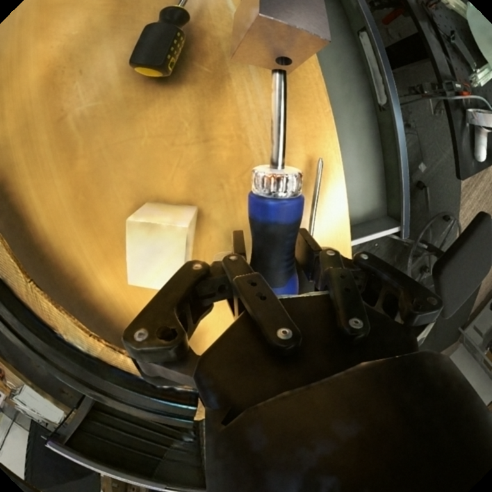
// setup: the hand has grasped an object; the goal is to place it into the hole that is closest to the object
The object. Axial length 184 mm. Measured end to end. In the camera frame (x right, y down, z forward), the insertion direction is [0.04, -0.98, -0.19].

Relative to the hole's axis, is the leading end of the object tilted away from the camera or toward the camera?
Toward

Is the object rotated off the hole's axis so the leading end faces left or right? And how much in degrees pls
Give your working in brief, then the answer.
Leading end at [278, 70]
50 mm back along its center line: [277, 157]
If it were straight, that would be at [277, 156]
The difference has a component of 0.6 px left
At about 1.91 px/mm, that's 0.6 / 1.91 = 0.3 mm
Its back end leans asin(0.3 / 50) = 0° that way
Answer: 0°

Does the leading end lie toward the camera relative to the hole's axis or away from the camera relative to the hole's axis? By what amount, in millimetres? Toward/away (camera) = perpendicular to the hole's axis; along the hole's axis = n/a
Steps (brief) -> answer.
Leading end at [278, 70], hole at [283, 61]
Gap along the axis ≈ 5.6 mm
Pushed straight in, it lands at [278, 62]
Its miss has a component of 1.9 px away from the camera
Scale that way ≈ 0.98 px/mm
Offset = 1.9 / 0.98 = 1.9 mm
Answer: Away, 1.9 mm

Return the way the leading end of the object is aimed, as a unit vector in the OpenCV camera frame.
[0.00, -0.87, -0.49]

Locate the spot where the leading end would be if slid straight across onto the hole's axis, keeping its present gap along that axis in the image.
[283, 69]
